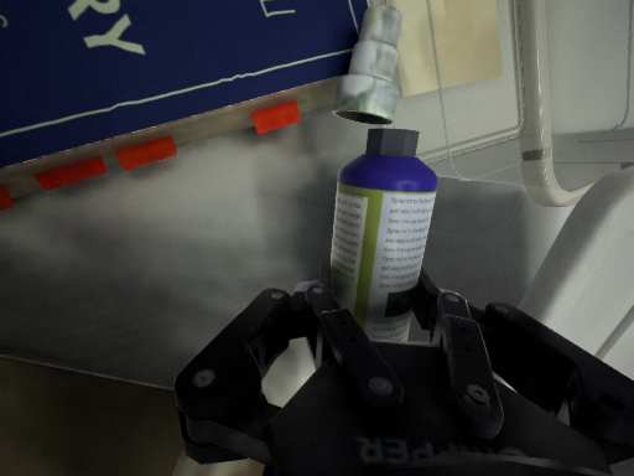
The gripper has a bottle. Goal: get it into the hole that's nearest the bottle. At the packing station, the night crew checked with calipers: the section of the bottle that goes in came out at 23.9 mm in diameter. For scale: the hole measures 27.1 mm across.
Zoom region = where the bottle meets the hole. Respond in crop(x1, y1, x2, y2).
crop(280, 60, 510, 290)
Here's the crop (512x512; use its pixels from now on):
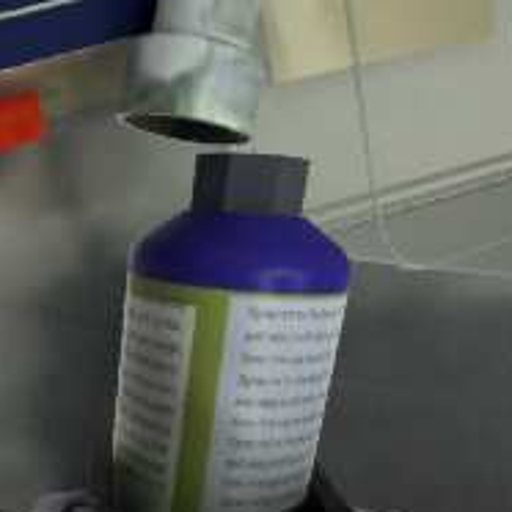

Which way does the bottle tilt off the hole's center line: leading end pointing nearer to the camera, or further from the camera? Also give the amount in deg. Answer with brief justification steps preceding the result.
If it were straight, the bottle would be seen about 82° from end-on
It's seen about 85° from end-on
Its tail end leans 85 - 82 = 3° further from the camera, so its leading end points nearer to the camera
Answer: Nearer, 3 deg

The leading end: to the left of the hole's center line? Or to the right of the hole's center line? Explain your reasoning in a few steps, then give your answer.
Leading end at (251, 158), hole at (181, 129)
Gap along the axis ≈ 3.7 mm
Pushed straight in, it lands at (255, 140)
Its miss has a component of 74.6 px to the right
Scale that way ≈ 4.5 px/mm
Offset = 74.6 / 4.5 = 16.6 mm
Answer: Right

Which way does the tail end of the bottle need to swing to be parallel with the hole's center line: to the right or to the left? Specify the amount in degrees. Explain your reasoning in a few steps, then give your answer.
Leading end at (251, 158)
50 mm back along its center line: (220, 373)
If it were straight, that would be at (198, 372)
The difference has a component of 23.0 px to the right
At about 4.1 px/mm, that's 23.0 / 4.1 = 5.6 mm
Its tail end leans asin(5.6 / 50) = 6° that way, so its leading end points to the left
Answer: Left, 6 deg

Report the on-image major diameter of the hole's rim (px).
120 px

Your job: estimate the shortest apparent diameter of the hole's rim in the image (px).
21 px

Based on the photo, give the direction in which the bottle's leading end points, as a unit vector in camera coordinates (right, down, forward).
[0.06, -0.95, -0.31]

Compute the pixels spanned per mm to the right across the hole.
4.4

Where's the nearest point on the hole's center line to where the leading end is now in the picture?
(178, 146)
